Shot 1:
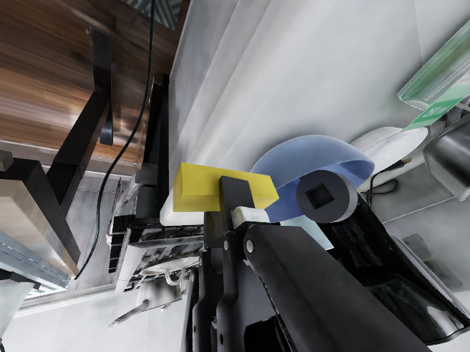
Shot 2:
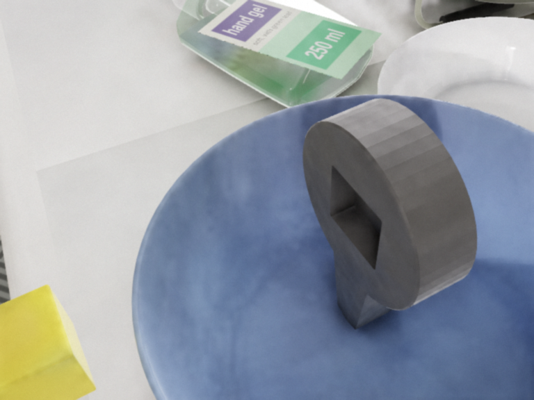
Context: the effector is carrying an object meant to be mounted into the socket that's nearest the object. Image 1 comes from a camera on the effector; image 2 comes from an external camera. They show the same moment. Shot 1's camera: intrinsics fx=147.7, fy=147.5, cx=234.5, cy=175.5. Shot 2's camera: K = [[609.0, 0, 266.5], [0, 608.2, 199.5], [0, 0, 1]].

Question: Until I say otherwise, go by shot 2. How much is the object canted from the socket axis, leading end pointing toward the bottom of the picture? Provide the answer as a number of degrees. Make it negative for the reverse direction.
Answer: 0.0

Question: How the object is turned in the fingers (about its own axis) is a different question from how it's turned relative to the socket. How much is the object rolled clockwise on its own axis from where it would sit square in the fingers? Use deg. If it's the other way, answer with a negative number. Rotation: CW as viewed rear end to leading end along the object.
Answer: 2.3

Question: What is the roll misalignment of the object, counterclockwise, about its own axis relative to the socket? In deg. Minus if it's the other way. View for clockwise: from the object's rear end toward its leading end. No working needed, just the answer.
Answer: -1.3
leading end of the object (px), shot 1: (265, 193)
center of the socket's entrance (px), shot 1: (318, 195)
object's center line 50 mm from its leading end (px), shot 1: (217, 190)
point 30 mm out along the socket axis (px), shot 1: (304, 195)
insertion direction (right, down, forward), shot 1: [0.85, 0.10, 0.52]
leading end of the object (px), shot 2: (72, 337)
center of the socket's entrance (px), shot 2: (353, 217)
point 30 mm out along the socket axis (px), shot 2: (275, 254)
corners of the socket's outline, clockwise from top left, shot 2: (331, 164), (382, 221), (375, 270), (329, 215)
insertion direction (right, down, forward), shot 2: [0.88, -0.39, 0.28]
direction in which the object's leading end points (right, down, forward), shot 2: [0.88, -0.39, 0.26]
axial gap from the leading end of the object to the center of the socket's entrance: 96.2 mm
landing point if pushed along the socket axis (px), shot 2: (349, 208)
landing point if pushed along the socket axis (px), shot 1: (321, 196)

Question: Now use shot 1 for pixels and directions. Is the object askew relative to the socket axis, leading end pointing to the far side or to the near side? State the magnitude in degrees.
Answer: far side, 0.1°
